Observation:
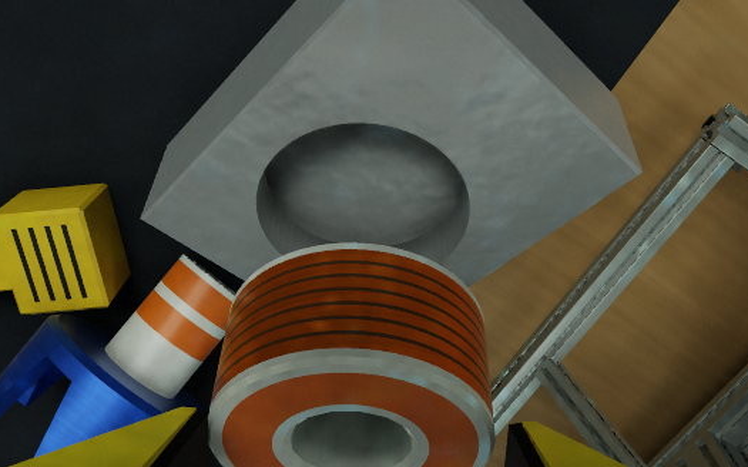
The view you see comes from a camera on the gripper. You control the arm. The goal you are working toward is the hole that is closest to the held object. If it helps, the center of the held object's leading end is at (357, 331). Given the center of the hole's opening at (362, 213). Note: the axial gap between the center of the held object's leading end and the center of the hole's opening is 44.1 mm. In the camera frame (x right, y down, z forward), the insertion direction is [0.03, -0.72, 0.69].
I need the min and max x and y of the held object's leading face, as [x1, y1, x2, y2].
[230, 239, 483, 403]
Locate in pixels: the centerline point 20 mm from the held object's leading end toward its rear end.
(351, 430)
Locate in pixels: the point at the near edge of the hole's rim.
(368, 123)
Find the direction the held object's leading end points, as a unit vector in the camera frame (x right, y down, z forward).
[0.02, -0.73, 0.69]
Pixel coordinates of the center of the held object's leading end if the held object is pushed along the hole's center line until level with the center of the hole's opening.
(366, 173)
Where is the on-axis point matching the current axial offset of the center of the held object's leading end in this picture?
(352, 369)
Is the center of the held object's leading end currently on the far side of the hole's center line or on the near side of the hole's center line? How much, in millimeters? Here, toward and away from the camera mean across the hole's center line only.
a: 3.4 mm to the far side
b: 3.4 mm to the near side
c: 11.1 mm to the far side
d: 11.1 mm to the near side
d
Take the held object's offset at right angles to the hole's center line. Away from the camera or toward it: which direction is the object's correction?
Away from the camera.
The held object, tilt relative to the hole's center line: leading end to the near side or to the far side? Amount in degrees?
0 degrees
